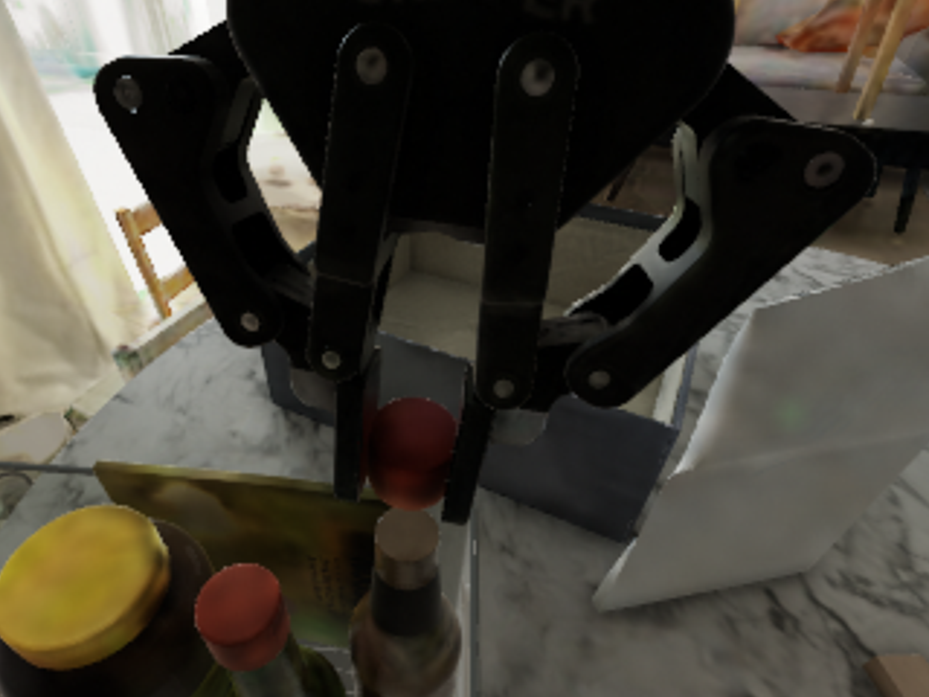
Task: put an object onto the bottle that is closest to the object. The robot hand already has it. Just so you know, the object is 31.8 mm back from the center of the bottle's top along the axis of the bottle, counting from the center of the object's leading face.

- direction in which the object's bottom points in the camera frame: [-0.03, 0.66, 0.75]
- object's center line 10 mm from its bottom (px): (412, 452)
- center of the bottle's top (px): (407, 532)
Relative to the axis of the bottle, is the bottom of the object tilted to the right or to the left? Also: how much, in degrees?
4 deg left
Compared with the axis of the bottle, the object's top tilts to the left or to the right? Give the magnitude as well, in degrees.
4 deg right
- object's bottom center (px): (410, 471)
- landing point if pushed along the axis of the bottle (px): (409, 532)
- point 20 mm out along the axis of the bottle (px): (407, 495)
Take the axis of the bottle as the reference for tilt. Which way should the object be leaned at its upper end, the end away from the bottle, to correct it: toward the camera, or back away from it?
Back away from it
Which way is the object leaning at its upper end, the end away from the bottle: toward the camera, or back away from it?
Toward the camera
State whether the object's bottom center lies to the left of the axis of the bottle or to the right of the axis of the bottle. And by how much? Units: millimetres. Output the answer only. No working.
1 mm right
